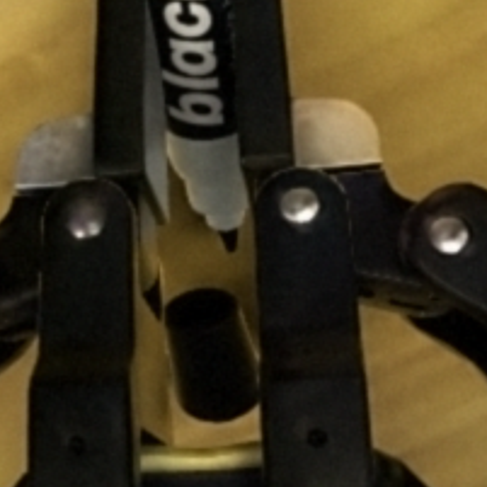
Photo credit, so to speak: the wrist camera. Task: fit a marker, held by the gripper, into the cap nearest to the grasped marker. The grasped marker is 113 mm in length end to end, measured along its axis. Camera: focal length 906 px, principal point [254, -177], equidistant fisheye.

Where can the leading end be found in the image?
[230, 247]

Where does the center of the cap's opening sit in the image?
[200, 309]

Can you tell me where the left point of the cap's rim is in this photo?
[167, 316]

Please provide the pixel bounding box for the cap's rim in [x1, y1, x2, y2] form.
[167, 290, 232, 329]

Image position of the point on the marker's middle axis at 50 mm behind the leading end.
[197, 24]

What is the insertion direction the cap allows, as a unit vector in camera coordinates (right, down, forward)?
[0.16, 0.98, 0.12]

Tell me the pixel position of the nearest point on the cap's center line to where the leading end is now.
[186, 254]

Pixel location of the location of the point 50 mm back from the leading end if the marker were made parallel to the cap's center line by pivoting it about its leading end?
[180, 4]

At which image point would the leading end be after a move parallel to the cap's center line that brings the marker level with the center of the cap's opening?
[242, 302]

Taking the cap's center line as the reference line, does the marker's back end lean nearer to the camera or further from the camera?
nearer

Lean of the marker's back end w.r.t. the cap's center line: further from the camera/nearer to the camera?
nearer

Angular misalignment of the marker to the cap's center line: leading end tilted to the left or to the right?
left

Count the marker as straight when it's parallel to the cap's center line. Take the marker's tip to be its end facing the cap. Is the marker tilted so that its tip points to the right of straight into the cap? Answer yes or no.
no

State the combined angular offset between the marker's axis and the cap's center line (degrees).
11 degrees
